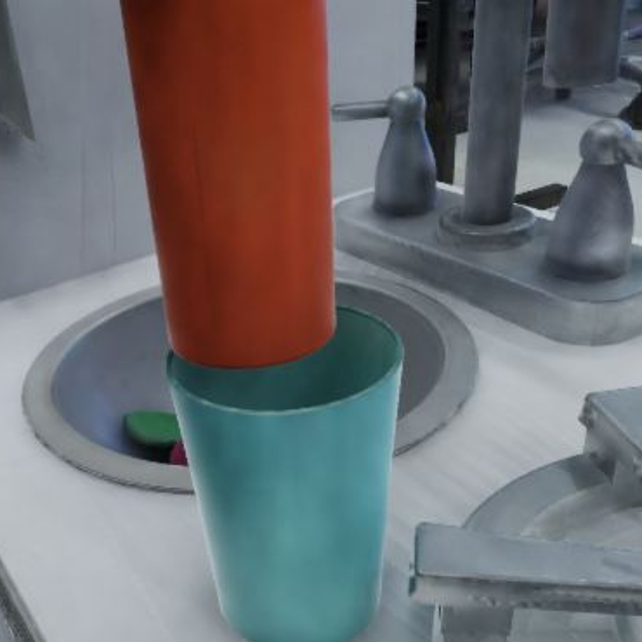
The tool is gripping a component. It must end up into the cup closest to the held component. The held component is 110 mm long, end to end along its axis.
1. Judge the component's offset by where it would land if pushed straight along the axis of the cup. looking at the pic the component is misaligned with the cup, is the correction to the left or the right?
to the right
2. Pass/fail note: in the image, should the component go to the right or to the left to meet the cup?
To the right
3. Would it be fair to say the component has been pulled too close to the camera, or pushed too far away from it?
pushed
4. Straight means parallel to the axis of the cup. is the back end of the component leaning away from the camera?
yes
